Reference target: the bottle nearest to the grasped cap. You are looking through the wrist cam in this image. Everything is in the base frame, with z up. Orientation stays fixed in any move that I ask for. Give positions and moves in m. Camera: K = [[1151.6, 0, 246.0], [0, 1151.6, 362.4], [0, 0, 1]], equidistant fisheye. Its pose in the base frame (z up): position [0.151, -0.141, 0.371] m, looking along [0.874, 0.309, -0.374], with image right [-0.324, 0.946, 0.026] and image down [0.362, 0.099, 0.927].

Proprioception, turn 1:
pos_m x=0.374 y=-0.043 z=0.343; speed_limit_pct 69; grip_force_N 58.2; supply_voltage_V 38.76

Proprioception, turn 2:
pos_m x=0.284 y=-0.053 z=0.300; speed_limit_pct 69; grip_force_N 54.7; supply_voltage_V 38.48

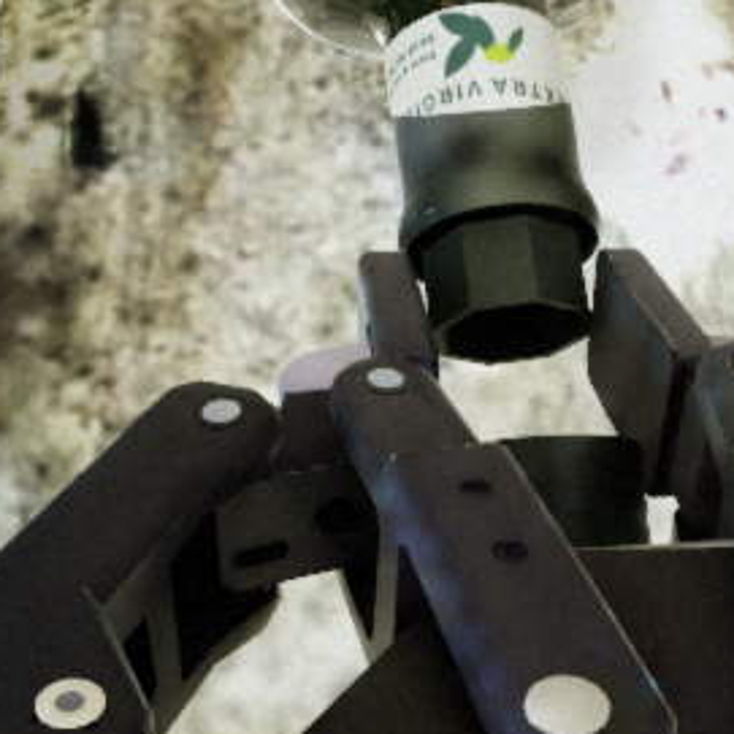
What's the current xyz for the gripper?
x=0.284 y=-0.053 z=0.300
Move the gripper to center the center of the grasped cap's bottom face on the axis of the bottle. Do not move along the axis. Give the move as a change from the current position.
x=0.010 y=0.006 z=0.000
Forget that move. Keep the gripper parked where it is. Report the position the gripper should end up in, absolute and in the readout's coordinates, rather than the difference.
x=0.284 y=-0.053 z=0.300
